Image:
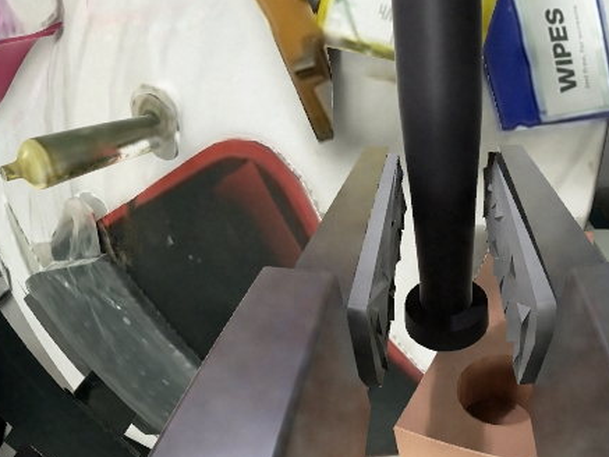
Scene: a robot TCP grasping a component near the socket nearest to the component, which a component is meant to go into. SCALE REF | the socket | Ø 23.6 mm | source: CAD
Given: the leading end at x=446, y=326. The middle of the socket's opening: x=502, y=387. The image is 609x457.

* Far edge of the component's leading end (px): x=451, y=300
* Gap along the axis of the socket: 21.0 mm
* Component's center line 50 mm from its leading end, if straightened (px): x=446, y=111
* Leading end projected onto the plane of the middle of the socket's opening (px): x=446, y=377

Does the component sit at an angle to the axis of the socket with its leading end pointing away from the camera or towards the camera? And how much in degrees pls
Away, 1 degree

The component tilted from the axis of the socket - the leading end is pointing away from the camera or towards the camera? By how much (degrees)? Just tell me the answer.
Away, 1 degree

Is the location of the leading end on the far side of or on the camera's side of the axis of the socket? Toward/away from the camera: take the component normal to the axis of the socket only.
Far side
